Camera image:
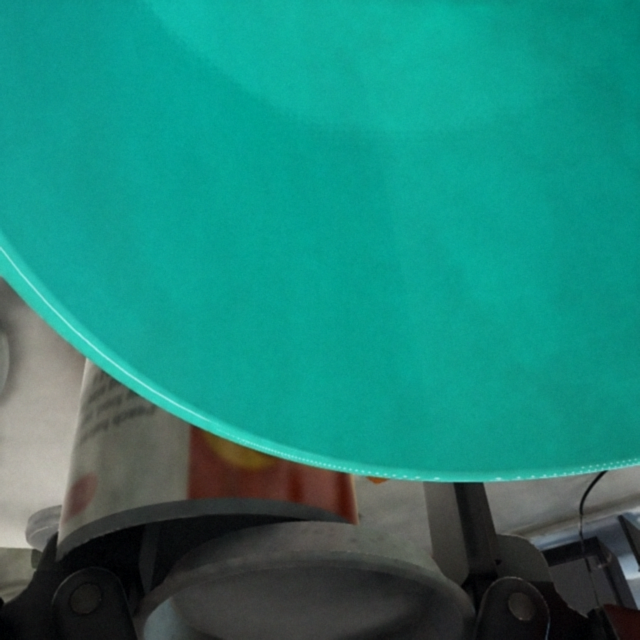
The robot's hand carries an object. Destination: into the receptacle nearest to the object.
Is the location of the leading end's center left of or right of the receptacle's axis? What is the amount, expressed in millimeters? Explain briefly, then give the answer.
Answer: Leading end at (304, 592), receptacle at (214, 571)
Gap along the axis ≈ 5.8 mm
Pushed straight in, it lands at (302, 562)
Its miss has a component of 88.3 px right
Scale that way ≈ 4.8 px/mm
Offset = 88.3 / 4.8 = 18.4 mm
=> right, 18.4 mm
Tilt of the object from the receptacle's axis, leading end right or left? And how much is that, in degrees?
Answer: right, 4°
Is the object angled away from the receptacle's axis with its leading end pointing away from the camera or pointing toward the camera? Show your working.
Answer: If it were straight, the object would be seen about 76° from end-on
It's seen about 66° from end-on
Its tail end leans 76 - 66 = 10° toward the camera, so its leading end points away from the camera
=> away
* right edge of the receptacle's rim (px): (357, 559)
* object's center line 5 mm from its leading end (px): (304, 617)
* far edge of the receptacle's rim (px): (222, 608)
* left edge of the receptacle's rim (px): (62, 583)
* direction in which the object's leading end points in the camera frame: [-0.03, -0.66, 0.75]
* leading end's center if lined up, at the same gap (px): (213, 601)
